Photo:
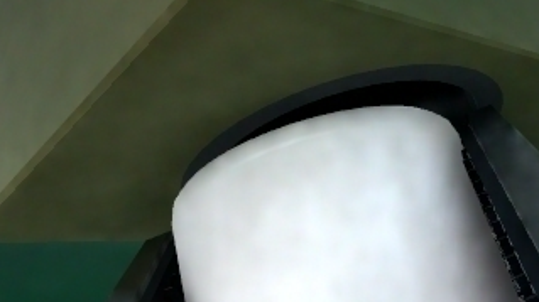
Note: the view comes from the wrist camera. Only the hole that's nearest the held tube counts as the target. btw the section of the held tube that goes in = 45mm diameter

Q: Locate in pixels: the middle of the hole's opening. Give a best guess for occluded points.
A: [347, 155]

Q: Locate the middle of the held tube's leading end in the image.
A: [315, 166]

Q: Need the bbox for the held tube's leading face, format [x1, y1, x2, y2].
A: [173, 98, 446, 220]

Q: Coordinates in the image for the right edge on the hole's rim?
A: [478, 113]

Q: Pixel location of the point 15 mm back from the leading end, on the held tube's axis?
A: [342, 262]

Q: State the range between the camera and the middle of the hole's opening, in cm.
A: 12.7 cm

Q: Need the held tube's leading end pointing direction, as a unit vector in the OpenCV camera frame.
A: [-0.28, -0.83, 0.49]

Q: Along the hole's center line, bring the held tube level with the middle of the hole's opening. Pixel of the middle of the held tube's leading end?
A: [309, 145]

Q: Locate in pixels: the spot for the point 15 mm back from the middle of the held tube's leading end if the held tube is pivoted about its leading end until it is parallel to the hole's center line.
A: [342, 260]

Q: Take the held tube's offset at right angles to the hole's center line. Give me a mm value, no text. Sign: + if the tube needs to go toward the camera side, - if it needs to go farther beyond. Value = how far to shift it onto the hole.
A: -8.9

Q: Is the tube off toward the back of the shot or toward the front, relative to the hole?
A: Toward the front

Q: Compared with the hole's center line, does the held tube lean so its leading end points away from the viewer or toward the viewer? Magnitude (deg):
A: Toward, 3°

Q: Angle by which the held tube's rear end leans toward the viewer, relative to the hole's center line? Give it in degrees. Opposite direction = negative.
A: -3

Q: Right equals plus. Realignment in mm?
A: 5.5 mm

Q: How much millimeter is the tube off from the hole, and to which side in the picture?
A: 5.5 mm to the left
